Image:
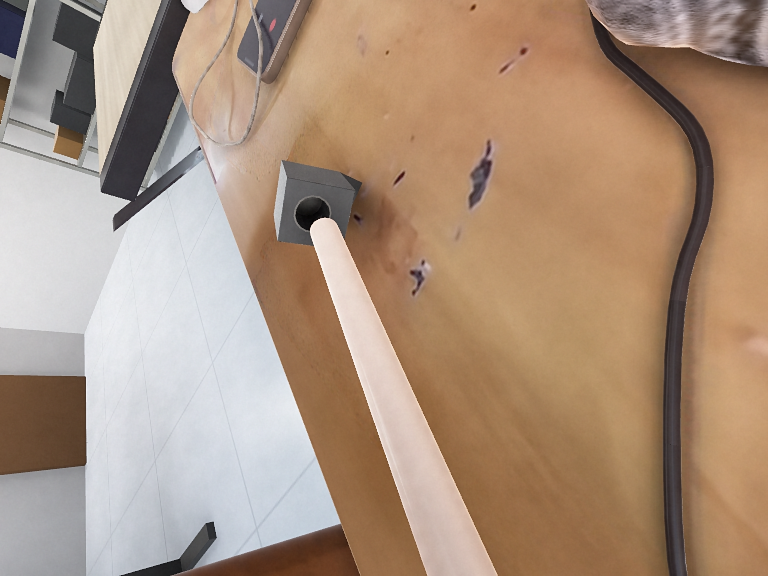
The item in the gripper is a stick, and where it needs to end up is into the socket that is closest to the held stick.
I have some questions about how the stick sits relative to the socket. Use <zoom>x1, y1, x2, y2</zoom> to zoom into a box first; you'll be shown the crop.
<zoom>250, 170, 370, 290</zoom>
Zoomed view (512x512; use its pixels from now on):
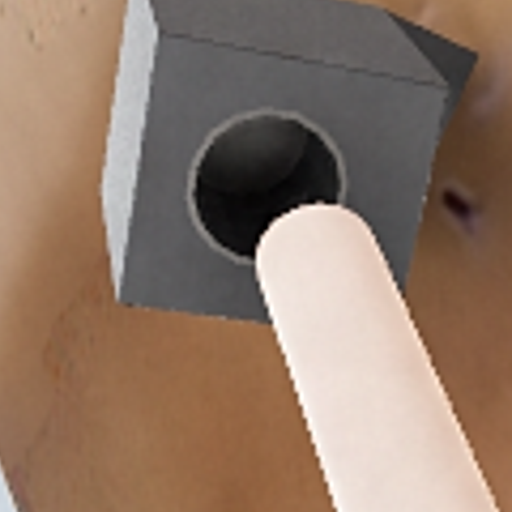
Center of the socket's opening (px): (267, 189)
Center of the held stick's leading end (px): (315, 257)
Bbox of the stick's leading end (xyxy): [254, 202, 375, 310]
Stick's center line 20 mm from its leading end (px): (367, 374)
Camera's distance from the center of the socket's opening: 17.0 cm
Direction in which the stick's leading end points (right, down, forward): [-0.32, -0.58, 0.75]
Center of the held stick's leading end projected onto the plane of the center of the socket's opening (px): (292, 203)

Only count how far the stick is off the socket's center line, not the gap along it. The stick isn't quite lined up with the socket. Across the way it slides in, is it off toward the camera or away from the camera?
away

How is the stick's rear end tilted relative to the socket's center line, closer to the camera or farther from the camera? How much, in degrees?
9.4° farther

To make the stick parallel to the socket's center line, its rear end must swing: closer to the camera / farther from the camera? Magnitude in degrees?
9.4° closer
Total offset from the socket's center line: 3 mm
